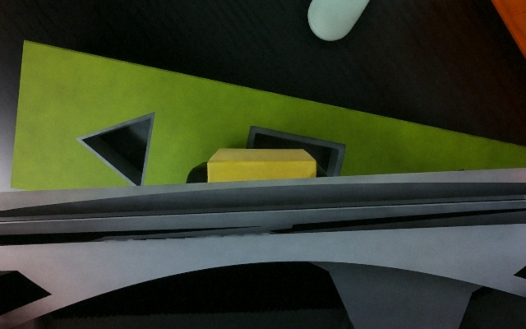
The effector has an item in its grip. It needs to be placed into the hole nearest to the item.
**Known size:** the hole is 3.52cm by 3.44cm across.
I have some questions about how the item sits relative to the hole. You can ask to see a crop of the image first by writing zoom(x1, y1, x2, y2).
zoom(120, 40, 380, 300)
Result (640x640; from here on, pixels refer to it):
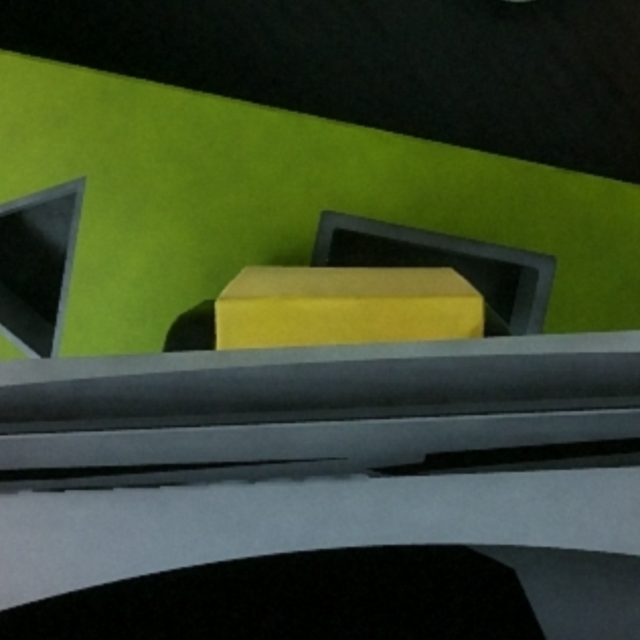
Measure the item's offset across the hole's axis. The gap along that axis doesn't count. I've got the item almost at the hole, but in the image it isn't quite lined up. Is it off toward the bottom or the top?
bottom
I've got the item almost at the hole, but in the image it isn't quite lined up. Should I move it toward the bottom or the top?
top
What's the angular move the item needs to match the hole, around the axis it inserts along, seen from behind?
11 degrees clockwise
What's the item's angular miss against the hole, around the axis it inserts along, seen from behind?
11 degrees counterclockwise
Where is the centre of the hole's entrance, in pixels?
(416, 349)
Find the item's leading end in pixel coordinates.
(350, 368)
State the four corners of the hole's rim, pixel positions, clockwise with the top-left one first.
(334, 225), (545, 269), (496, 467), (292, 426)
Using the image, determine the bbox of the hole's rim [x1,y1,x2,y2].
[292, 225, 545, 467]
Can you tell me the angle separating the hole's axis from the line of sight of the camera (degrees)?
13
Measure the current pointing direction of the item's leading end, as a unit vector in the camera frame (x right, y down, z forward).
[-0.01, -0.16, 0.99]
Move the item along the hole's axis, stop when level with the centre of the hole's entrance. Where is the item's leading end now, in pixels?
(350, 363)
